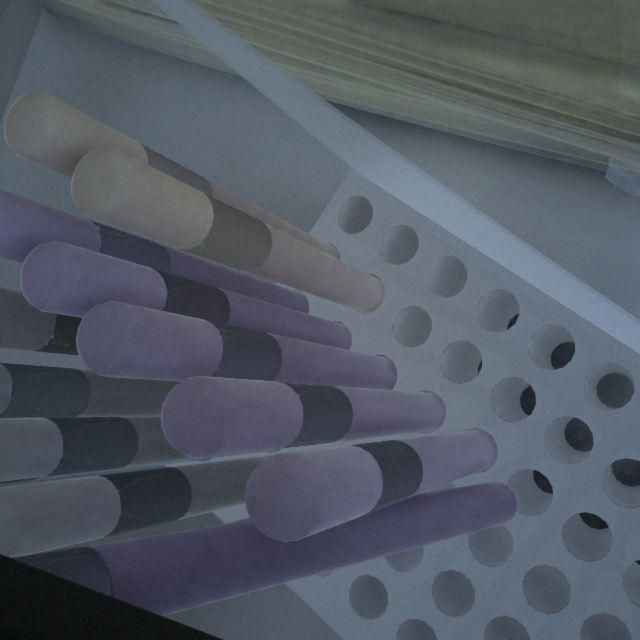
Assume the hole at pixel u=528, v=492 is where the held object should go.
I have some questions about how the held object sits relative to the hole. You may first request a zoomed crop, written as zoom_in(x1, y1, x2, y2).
zoom_in(370, 420, 560, 610)
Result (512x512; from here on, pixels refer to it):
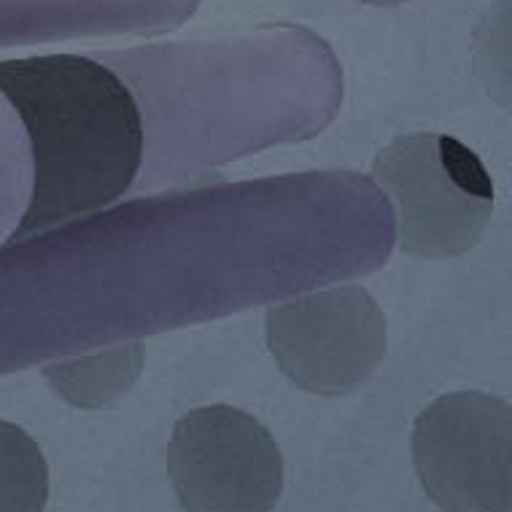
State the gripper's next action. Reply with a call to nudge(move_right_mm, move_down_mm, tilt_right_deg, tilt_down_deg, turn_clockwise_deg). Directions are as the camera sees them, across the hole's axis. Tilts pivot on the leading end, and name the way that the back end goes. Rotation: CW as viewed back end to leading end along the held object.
nudge(5.4, -1.9, 15, 0, 0)
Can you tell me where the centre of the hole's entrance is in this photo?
(428,195)
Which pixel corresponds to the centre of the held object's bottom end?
(350,222)
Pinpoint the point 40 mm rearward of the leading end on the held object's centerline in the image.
(67,282)
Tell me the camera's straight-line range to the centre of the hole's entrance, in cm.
16.3 cm
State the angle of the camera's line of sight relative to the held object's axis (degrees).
26°
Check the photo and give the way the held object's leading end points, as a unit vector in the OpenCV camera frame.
[0.62, 0.10, 0.78]
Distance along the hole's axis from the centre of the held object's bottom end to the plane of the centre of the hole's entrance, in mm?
Unclear from nearly end-on: probably 0 to 9 mm. A look from the side would settle it.
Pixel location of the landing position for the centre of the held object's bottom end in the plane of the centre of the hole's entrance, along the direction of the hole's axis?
(358,217)
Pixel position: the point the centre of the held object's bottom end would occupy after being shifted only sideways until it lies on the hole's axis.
(422,199)
